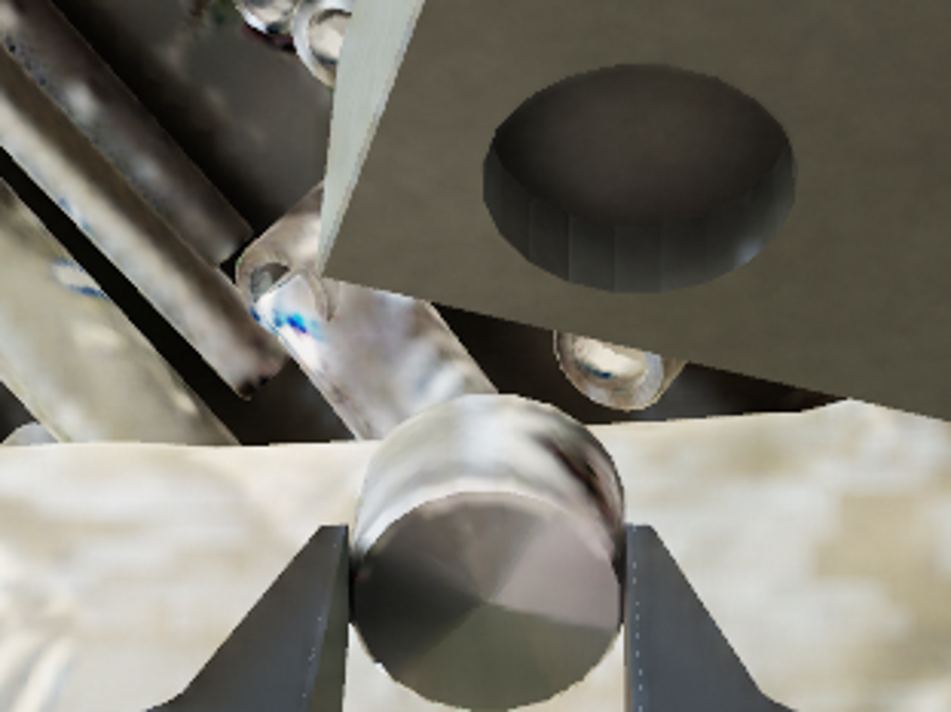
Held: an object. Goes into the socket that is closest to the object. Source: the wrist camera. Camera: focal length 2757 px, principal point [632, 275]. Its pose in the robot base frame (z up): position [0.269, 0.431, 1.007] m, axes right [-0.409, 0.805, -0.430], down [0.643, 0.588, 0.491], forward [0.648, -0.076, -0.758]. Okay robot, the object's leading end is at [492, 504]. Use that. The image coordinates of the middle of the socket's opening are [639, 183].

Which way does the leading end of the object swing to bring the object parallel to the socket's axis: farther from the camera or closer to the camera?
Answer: Closer
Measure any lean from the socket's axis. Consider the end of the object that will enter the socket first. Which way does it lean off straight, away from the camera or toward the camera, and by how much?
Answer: Away from the camera, 18°
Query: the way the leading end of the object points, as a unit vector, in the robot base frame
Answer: [0.29, -0.35, -0.89]
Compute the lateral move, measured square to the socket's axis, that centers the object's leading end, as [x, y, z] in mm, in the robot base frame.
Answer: [-10.8, 5.6, -3.0]
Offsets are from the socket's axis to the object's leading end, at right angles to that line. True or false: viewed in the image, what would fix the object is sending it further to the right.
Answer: True
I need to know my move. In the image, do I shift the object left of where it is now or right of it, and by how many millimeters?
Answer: Right of it, 10.0 mm
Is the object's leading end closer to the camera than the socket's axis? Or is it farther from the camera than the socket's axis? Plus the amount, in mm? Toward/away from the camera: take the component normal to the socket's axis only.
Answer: Farther, 7.5 mm
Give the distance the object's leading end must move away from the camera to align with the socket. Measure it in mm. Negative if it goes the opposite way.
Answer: -7.5
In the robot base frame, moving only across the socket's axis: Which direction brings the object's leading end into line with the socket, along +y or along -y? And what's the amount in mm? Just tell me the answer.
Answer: +y, 5.6 mm
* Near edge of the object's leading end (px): [492, 387]
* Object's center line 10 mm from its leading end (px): [488, 586]
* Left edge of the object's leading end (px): [357, 503]
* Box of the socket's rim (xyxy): [483, 65, 797, 292]
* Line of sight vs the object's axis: 32 degrees
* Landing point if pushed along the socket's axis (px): [502, 254]
